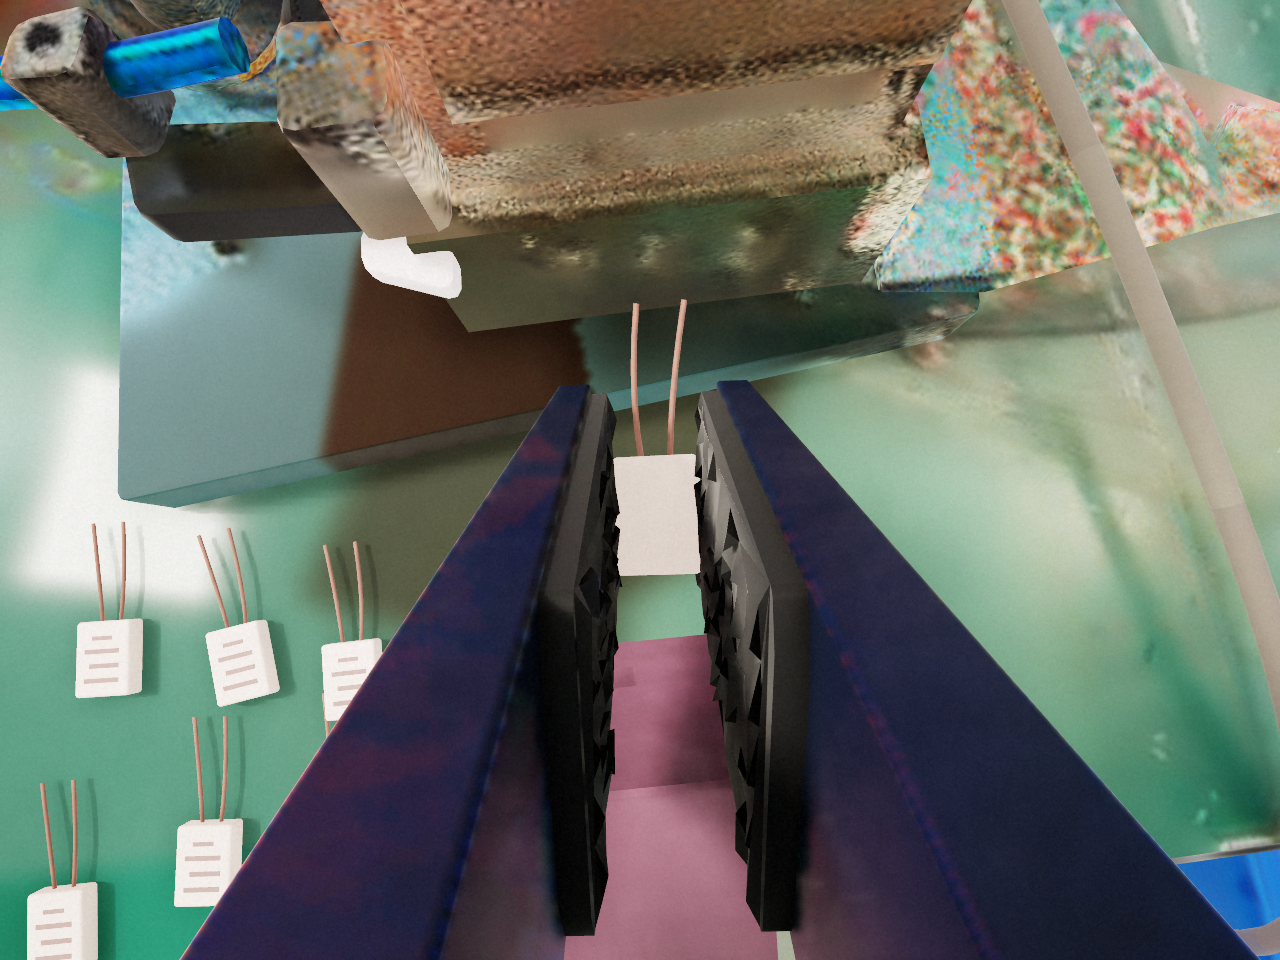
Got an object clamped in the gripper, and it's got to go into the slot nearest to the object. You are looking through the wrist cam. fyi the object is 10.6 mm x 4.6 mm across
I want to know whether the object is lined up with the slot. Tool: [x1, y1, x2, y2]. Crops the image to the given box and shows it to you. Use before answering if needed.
[410, 210, 1000, 800]
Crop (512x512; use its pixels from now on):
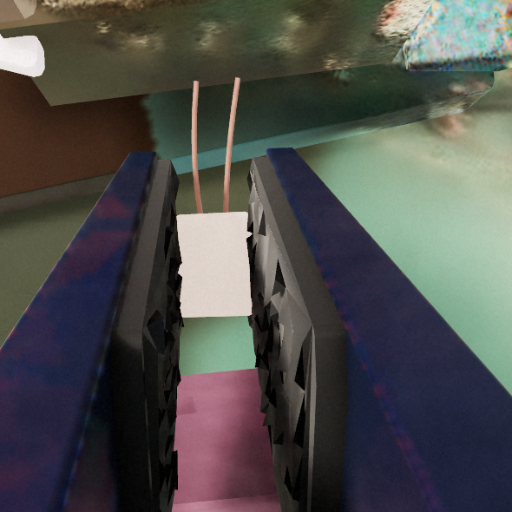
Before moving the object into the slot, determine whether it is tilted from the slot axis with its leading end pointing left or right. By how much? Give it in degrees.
left, 4°
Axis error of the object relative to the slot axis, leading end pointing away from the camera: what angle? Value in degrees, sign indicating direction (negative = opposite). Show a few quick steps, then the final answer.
If it were straight, the object would be seen about 69° from end-on
It's seen about 88° from end-on
Its rear end leans 88 - 69 = 19° away from the camera, so its leading end points toward the camera
So: -19
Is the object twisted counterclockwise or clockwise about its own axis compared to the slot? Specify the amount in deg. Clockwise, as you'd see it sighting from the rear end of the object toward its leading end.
clockwise, 9°
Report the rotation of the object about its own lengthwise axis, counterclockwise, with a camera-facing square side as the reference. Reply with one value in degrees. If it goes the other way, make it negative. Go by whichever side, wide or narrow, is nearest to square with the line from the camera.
-7
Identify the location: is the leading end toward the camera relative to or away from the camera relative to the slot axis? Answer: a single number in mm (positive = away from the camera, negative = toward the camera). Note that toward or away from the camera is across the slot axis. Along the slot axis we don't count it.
-3.3
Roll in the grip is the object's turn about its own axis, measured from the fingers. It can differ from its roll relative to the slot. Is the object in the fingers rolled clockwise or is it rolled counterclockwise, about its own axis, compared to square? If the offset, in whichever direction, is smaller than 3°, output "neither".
clockwise
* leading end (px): [216, 316]
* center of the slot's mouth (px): [160, 407]
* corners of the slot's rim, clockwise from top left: [124, 402], [196, 395], [197, 412], [121, 420]
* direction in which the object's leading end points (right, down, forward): [0.03, 1.00, -0.08]
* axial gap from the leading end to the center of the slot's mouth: 14.9 mm
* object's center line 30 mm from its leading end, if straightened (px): [196, 102]
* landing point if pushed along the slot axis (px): [225, 410]
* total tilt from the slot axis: 19°
